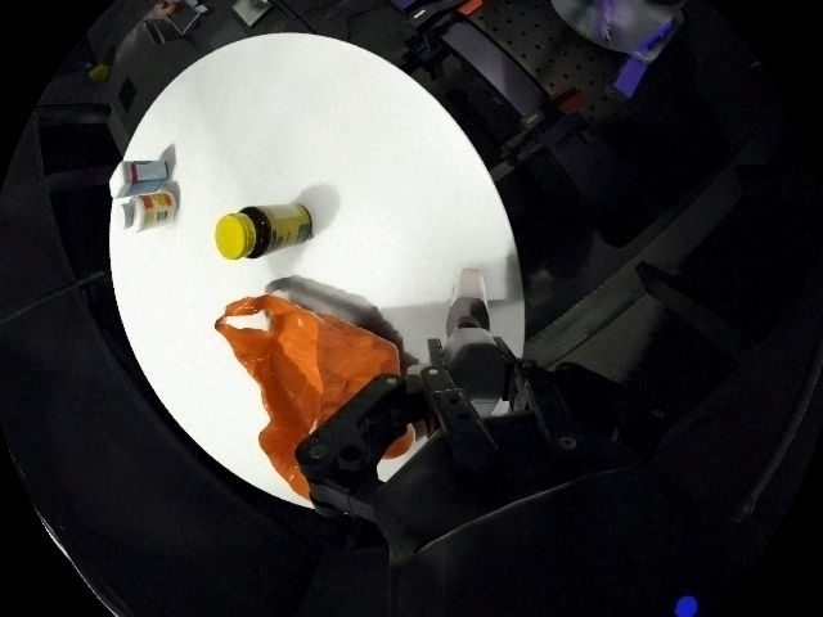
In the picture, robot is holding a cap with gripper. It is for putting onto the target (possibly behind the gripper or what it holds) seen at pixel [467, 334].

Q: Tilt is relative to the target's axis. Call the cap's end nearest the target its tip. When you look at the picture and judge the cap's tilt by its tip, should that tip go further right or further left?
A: The tip should go further right.

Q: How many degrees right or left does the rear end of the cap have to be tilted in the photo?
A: 13° left.

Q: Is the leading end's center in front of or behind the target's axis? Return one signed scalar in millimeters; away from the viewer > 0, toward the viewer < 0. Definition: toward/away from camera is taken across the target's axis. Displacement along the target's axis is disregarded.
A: -0.6

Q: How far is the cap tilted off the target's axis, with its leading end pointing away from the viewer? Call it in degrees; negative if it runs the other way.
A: 4

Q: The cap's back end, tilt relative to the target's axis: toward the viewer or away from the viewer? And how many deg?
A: Toward, 4°

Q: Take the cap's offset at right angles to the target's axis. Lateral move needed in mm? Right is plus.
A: -2.2 mm

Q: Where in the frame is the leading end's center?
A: (467, 366)

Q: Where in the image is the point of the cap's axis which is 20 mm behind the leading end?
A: (475, 385)

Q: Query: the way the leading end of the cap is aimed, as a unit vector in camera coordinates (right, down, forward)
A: [-0.01, -0.29, 0.96]

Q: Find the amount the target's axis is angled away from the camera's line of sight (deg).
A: 25°

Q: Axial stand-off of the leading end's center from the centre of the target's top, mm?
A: 41.9 mm

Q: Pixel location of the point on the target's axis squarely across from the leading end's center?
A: (463, 366)

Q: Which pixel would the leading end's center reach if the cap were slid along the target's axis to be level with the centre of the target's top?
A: (470, 334)
